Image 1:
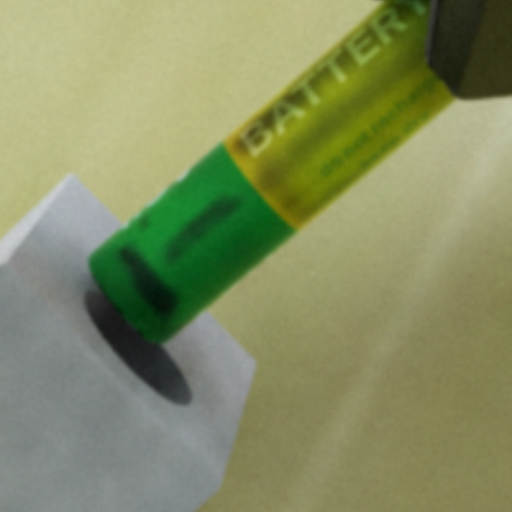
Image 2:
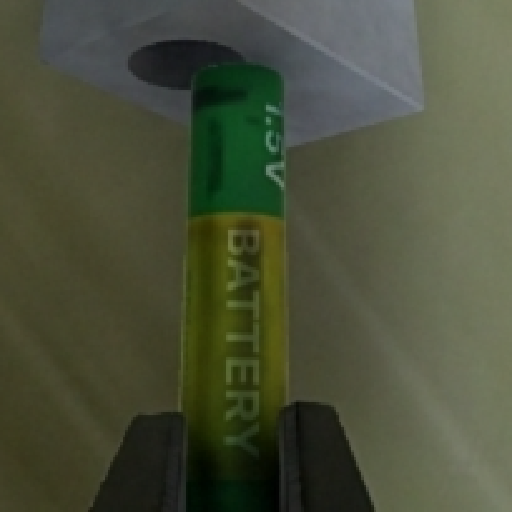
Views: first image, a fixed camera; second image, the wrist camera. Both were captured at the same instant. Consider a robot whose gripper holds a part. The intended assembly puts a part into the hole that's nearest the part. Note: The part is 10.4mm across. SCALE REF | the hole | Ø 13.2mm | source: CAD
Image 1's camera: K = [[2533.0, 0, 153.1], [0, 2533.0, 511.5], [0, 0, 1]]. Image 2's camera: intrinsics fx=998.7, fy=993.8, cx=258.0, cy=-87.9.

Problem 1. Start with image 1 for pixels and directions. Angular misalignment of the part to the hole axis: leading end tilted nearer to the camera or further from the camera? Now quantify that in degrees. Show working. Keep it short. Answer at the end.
If it were straight, the part would be seen about 75° from end-on
It's seen about 79° from end-on
Its rear end leans 79 - 75 = 4° further from the camera, so its leading end points nearer to the camera
Final answer: nearer, 4°

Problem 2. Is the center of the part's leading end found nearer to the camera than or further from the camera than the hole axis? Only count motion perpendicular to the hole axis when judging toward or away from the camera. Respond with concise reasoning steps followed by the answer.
Image 1: leading end at [123, 303], hole at [138, 348]
Image 2: leading end at [237, 76], hole at [187, 66]
Let g be the gap along the axis, d the offset away from image 1's camera, and s the offset downward in image 1
s ≈ -3.8 mm
In image 1 it looks 1.7 mm out along the axis: 0.97 g + 0.26 d = 1.7
In image 2 it looks 5.7 mm across the axis (right is positive): 0.59 d - 0.81 s = 5.7
Solving: g = 0.6 mm, d = 4.4 mm
Final answer: further

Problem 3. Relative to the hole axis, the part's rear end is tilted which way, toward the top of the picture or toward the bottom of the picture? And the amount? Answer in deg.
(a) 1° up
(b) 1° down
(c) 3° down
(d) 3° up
c
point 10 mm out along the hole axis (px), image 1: [221, 270]
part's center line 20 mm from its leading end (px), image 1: [296, 155]
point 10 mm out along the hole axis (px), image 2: [184, 153]
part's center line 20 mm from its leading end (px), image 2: [235, 263]
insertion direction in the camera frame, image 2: [-0.01, -0.83, 0.55]
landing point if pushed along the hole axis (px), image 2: [237, 72]
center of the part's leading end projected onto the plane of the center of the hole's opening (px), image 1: [118, 307]

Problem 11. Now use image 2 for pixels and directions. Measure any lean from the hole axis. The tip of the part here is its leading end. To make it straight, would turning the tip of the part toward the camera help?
No
